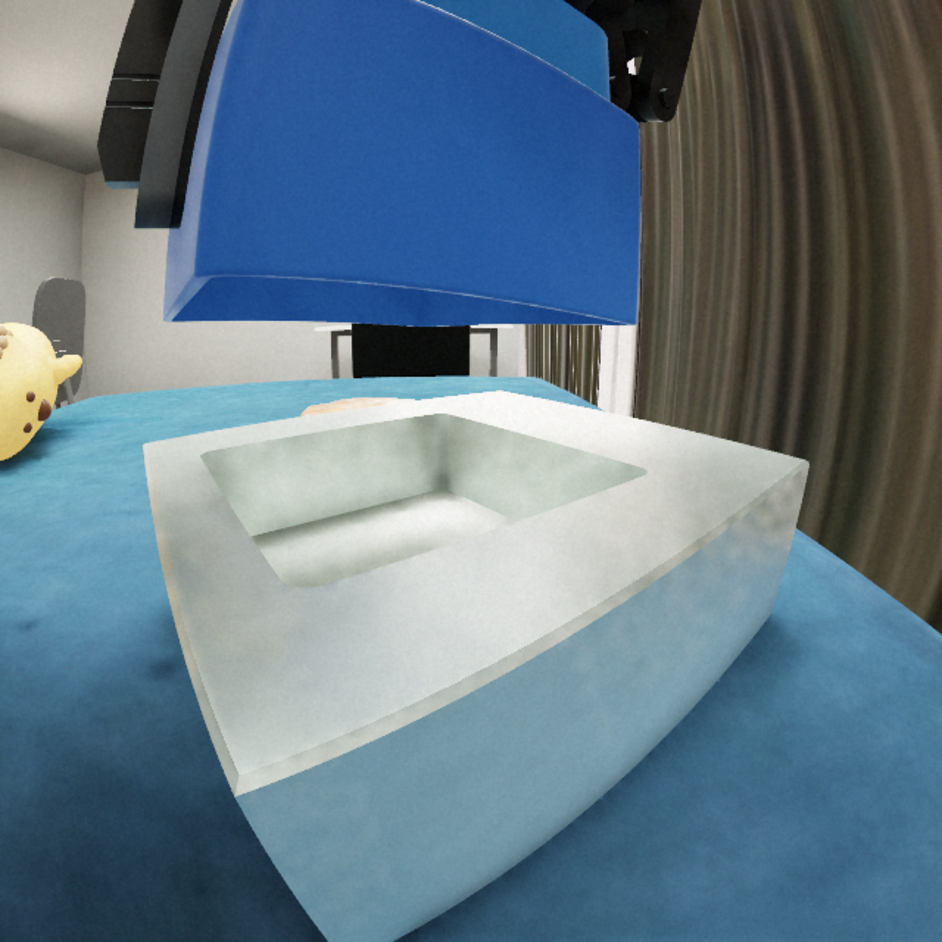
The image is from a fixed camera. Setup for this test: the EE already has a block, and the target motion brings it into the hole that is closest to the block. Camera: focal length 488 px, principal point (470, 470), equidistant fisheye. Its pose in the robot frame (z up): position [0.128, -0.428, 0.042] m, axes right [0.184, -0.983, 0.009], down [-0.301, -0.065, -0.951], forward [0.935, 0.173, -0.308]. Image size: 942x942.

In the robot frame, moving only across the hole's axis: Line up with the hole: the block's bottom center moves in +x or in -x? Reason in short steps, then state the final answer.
Move right ≈ 5.4 mm, along [0.35, -0.94, 0.00]
Move away from the camera ≈ 3.5 mm, along [0.94, 0.35, 0.00]
x: 5.4 × 0.35 + 3.5 × 0.94 = 5.2 mm
Answer: +x

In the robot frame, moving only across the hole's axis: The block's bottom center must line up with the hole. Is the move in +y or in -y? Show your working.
Move right ≈ 5.4 mm, along [0.35, -0.94, 0.00]
Move away from the camera ≈ 3.5 mm, along [0.94, 0.35, 0.00]
y: 5.4 × -0.94 + 3.5 × 0.35 = -3.9 mm
Answer: -y

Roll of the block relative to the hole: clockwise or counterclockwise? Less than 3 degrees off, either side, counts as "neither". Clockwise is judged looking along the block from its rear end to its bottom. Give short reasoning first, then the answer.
Across its bottom, its midline runs from (172, 308) to (509, 324)
Matched to the hole, that would run from (172, 308) to (509, 324)
So it's rolled about 0°
Answer: neither

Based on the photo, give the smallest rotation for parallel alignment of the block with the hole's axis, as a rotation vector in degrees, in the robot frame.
[-1, -5, 0]

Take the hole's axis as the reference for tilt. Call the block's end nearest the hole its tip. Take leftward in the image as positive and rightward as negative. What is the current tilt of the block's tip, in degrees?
3°

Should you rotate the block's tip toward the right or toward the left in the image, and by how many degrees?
Toward the right, 3°

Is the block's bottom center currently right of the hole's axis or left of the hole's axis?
Left

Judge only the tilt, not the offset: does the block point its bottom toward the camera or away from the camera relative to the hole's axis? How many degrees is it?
Toward, 4 degrees

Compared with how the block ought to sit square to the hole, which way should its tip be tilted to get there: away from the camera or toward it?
Away from the camera

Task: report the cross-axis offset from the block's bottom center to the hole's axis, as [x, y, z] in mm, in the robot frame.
[5.2, -3.8, 0.0]

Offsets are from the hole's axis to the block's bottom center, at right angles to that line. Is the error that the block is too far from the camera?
No

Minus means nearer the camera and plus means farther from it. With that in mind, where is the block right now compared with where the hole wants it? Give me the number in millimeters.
-3.5 mm

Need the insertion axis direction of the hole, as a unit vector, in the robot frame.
[0.00, 0.00, -1.00]

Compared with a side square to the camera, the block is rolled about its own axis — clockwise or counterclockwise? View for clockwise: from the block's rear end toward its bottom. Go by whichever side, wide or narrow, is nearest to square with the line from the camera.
Counterclockwise

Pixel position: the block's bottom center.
(368, 311)

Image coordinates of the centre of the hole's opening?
(402, 460)

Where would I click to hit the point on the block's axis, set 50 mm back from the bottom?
(389, 60)

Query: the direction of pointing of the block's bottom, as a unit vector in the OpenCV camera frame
[-0.05, 0.97, 0.23]

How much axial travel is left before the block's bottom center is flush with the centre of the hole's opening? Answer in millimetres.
27.6 mm

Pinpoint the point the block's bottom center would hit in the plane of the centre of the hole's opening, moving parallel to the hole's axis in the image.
(373, 467)

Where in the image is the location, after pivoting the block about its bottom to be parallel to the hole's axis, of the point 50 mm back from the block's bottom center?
(375, 50)
